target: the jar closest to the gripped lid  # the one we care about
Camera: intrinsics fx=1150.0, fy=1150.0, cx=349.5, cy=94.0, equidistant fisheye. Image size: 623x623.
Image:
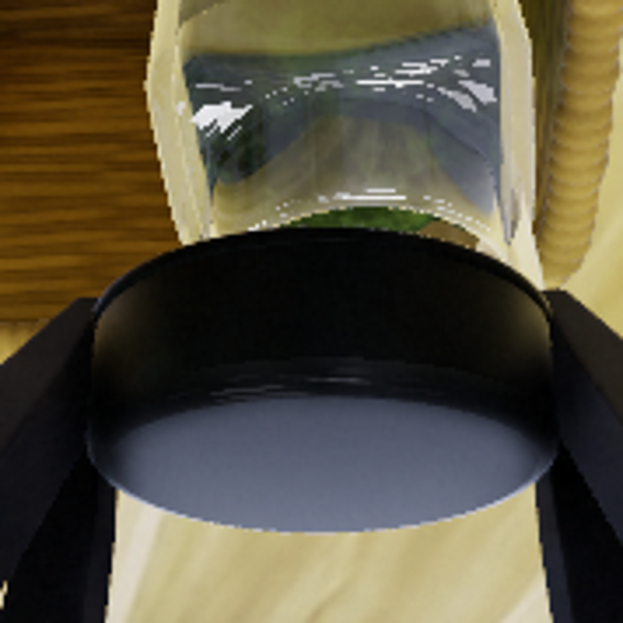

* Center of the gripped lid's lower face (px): (322, 340)
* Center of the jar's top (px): (361, 326)
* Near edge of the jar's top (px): (357, 191)
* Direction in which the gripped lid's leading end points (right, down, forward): [-0.02, -0.79, 0.61]
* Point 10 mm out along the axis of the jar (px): (366, 405)
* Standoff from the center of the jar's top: 5.9 mm
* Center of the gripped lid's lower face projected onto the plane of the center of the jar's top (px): (320, 294)
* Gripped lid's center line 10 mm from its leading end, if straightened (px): (324, 426)
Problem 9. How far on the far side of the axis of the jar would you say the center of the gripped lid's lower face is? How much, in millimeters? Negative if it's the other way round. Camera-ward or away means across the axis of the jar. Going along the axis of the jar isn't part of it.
-5.2
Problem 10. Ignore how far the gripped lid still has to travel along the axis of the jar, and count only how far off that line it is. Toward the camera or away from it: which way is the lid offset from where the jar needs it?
Toward
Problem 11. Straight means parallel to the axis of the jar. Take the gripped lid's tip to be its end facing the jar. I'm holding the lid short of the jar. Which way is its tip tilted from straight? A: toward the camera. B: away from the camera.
A
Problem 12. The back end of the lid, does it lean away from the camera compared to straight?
Yes
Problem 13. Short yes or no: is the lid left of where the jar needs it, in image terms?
Yes
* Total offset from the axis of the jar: 6.4 mm
